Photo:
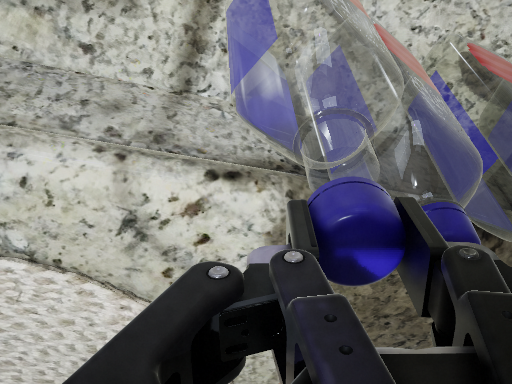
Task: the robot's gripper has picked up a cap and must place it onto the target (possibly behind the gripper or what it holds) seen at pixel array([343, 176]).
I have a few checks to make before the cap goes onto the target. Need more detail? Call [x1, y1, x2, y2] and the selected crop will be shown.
[210, 110, 420, 320]
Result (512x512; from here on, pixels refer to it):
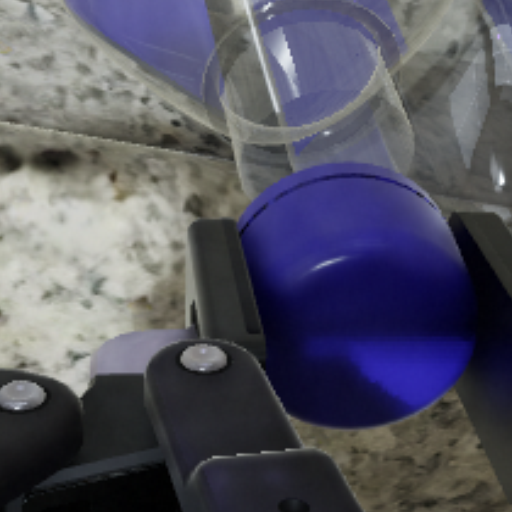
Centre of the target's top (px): (326, 161)
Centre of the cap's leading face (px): (336, 260)
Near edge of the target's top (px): (306, 93)
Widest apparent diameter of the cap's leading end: 226 px
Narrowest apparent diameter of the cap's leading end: 185 px
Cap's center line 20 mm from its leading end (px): (363, 347)
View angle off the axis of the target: 41°
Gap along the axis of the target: 17 mm
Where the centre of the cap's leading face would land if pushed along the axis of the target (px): (312, 181)
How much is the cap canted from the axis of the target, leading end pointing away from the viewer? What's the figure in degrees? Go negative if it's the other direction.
12
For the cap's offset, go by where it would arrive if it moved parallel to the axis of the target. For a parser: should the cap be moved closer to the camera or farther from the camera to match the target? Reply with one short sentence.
It should be moved closer to the camera.
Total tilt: 12°
